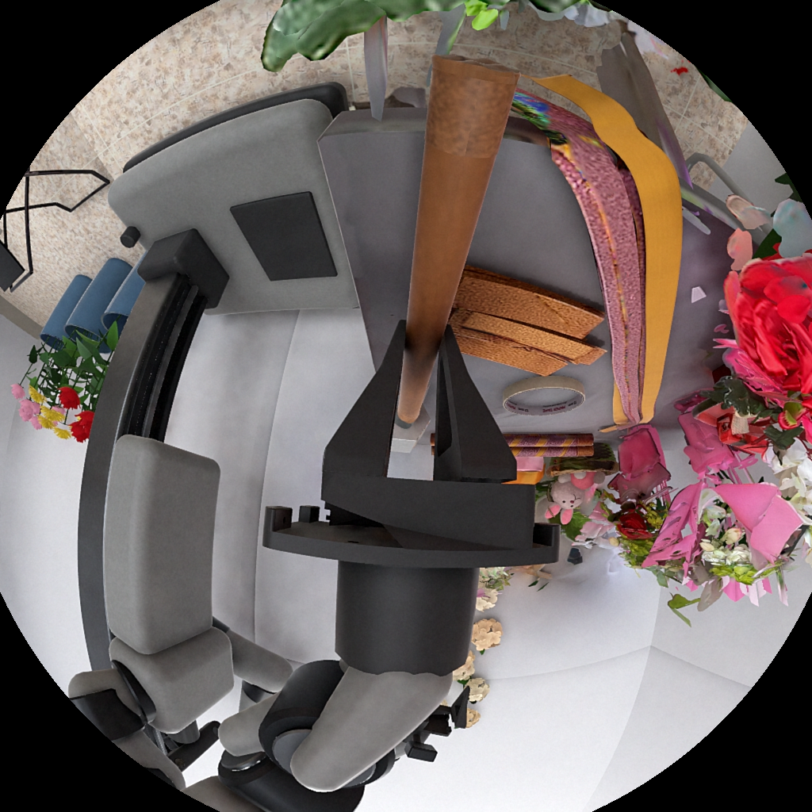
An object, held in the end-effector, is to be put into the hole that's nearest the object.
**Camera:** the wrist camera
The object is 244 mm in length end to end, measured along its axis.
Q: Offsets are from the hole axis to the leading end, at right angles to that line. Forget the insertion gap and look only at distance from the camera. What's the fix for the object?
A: Move it toward the camera.
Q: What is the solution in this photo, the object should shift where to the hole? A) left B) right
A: A
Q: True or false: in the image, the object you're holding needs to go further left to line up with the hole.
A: True
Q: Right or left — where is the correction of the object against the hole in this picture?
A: Left
